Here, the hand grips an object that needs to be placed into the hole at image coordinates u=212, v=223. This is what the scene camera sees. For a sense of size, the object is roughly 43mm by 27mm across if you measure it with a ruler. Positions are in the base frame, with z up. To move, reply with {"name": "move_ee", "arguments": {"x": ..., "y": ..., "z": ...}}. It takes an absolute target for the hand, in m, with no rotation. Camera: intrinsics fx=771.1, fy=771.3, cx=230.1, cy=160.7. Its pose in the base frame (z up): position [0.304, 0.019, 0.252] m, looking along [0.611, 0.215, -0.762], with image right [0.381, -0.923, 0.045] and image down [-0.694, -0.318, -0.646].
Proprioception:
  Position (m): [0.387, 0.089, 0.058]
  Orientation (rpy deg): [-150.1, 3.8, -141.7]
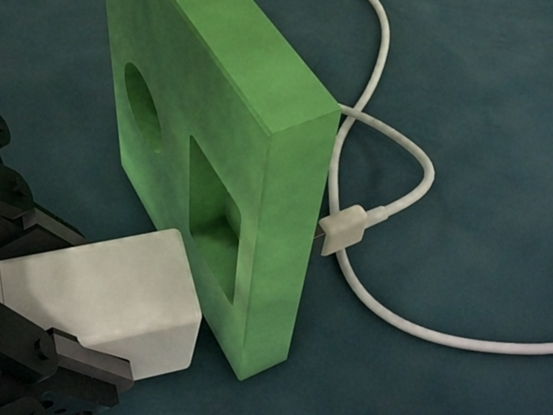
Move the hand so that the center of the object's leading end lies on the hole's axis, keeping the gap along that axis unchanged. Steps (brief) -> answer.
Now at [0.387, 0.089, 0.058]
Move by [0.003, 0.004, 0.024]
x: 0.387 + 0.003 = 0.390
y: 0.089 + 0.004 = 0.093
z: 0.058 + 0.024 = 0.082
=> {"name": "move_ee", "arguments": {"x": 0.390, "y": 0.093, "z": 0.082}}
